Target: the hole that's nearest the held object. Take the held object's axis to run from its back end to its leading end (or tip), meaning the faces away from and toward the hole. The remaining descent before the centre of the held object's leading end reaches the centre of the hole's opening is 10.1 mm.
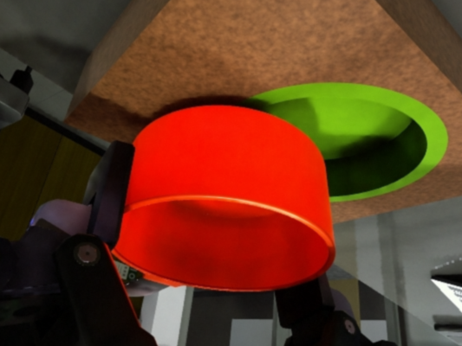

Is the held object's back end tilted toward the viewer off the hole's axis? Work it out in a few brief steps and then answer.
If it were straight, the held object would be seen about 63° from end-on
It's seen about 55° from end-on
Its back end leans 63 - 55 = 8° toward the viewer, so its leading end points away from the viewer
=> Yes

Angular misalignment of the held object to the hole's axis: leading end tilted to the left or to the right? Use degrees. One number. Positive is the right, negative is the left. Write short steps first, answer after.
Leading end at (228, 169)
30 mm back along its center line: (219, 244)
If it were straight, that would be at (218, 248)
The difference has a component of 2.0 px to the right
At about 3.02 px/mm, that's 2.0 / 3.02 = 0.7 mm
Its back end leans asin(0.7 / 30) = 1° that way, so its leading end points to the left
=> -1

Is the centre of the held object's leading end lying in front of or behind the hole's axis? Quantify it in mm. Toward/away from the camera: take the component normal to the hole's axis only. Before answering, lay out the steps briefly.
Leading end at (228, 169), hole at (317, 157)
Gap along the axis ≈ 10.1 mm
Pushed straight in, it lands at (230, 145)
Its miss has a component of 7.5 px toward the viewer
Scale that way ≈ 1.29 px/mm
Offset = 7.5 / 1.29 = 5.8 mm
=> 5.8 mm in front

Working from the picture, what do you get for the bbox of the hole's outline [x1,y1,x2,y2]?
[219, 96, 426, 196]

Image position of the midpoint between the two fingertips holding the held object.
(210, 184)

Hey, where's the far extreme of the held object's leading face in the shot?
(233, 213)

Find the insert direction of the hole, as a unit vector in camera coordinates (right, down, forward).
[0.10, -0.88, 0.47]

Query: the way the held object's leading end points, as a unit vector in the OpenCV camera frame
[0.09, -0.80, 0.59]
